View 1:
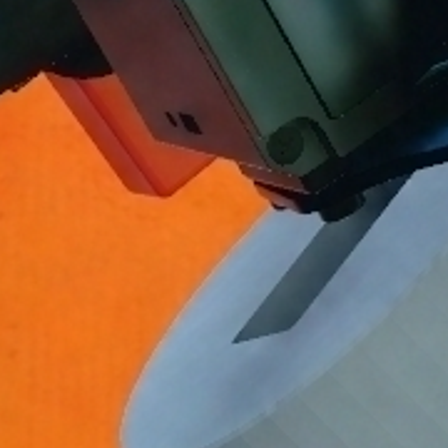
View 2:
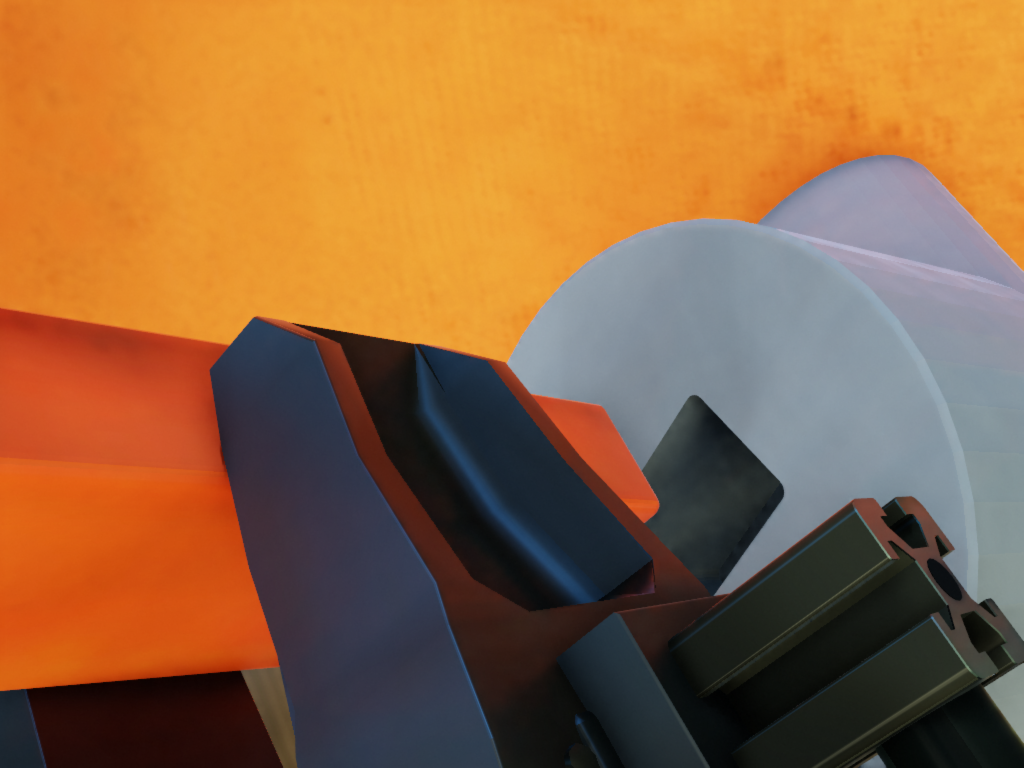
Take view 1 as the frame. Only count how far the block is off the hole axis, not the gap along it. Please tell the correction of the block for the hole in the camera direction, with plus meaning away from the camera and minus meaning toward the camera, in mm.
-1.4 mm

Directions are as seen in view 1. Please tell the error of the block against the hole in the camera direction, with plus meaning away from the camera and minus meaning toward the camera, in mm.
+1.4 mm

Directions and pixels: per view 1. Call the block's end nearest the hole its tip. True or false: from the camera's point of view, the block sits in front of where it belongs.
False

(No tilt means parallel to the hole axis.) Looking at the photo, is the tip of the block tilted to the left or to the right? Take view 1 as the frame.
To the left.

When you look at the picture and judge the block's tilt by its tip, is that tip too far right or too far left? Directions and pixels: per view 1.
The tip is too far left.

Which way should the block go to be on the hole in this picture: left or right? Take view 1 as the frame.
left
